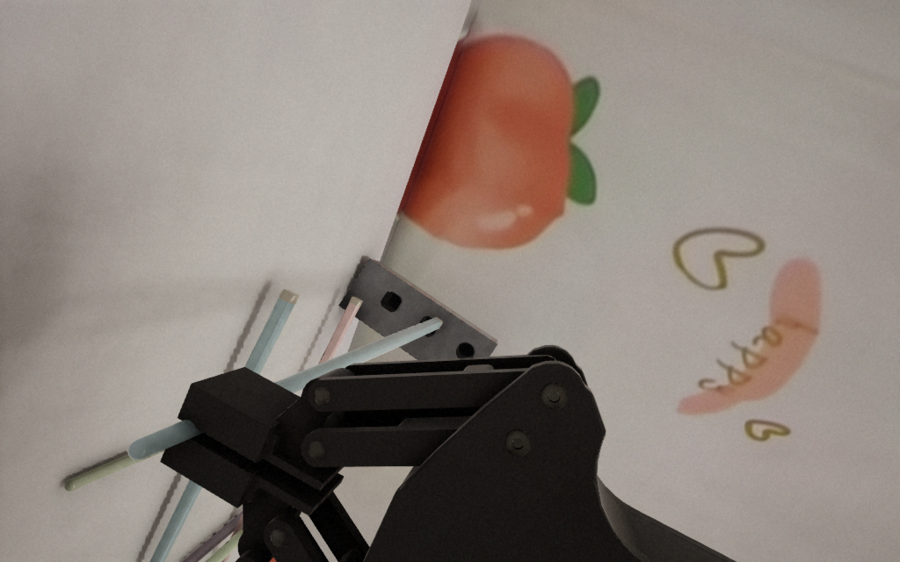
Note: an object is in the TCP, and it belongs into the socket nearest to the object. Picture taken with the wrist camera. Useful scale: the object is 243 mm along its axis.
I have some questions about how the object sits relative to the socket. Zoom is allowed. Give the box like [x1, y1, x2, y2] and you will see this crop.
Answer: [390, 260, 490, 360]
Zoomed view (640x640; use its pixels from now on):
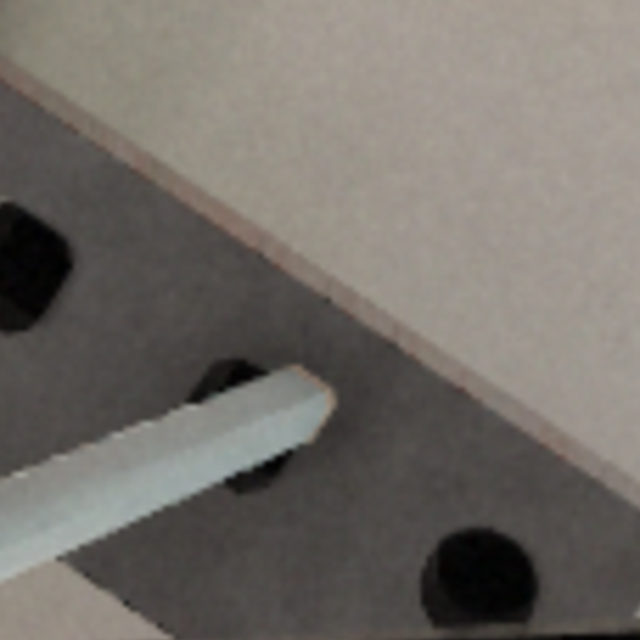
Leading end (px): [299, 402]
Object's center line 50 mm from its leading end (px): [176, 455]
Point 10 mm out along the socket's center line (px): [227, 431]
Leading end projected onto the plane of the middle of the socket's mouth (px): [306, 399]
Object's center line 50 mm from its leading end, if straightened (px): [237, 432]

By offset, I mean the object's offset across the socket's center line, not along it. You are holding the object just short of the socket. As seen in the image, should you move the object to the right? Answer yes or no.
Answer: No

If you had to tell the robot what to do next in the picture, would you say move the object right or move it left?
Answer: I'd say move it left.

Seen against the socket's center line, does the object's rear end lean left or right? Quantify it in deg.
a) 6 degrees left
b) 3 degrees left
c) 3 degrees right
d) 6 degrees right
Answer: a

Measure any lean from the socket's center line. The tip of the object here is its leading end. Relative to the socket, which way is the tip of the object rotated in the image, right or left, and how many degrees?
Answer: Right, 6 degrees

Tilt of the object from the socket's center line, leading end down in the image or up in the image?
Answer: Up
